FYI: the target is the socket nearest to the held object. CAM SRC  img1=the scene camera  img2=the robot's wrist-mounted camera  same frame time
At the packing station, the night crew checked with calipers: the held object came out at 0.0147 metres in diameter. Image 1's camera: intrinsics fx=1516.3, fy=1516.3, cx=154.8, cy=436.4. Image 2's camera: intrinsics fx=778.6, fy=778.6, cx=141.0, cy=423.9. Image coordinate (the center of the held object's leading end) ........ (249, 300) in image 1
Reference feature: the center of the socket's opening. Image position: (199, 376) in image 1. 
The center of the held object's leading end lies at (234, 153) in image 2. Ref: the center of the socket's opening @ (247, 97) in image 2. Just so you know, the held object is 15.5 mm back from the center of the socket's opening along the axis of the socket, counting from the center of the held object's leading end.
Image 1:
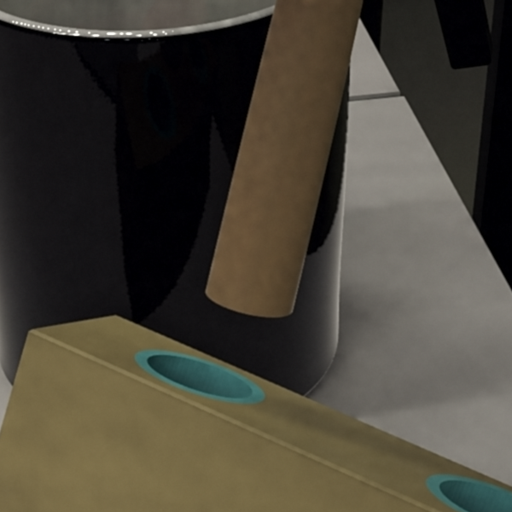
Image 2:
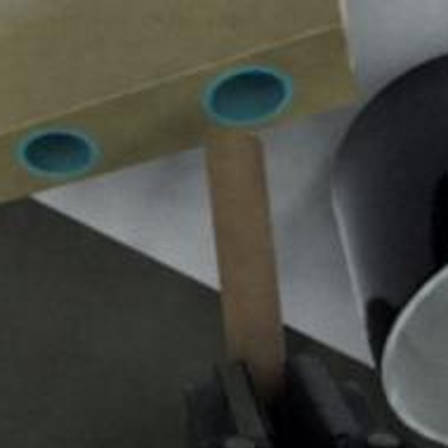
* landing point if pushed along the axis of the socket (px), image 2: (229, 100)
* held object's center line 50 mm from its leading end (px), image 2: (254, 329)
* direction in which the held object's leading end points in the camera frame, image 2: [-0.04, -0.92, 0.38]

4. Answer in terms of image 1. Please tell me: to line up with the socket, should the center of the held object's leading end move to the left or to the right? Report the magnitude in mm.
left, 3.9 mm
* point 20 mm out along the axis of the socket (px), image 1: (236, 265)

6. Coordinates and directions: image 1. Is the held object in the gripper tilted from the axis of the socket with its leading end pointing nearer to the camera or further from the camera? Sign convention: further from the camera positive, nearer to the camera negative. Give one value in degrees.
+6

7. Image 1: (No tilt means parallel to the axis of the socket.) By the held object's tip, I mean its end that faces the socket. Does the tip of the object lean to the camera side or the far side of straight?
It leans to the far side, by 6°.

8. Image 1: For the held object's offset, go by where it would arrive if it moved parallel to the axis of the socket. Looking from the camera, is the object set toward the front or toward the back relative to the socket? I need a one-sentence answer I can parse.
It is set toward the front.

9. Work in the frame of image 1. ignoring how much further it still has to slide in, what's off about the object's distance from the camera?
it's too close
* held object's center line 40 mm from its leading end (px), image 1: (306, 58)

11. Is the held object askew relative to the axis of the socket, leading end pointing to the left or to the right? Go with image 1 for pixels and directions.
right

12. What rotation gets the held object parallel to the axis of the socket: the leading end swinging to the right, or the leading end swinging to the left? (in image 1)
left
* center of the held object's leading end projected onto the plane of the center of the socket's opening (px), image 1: (220, 386)
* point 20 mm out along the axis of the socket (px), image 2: (254, 166)
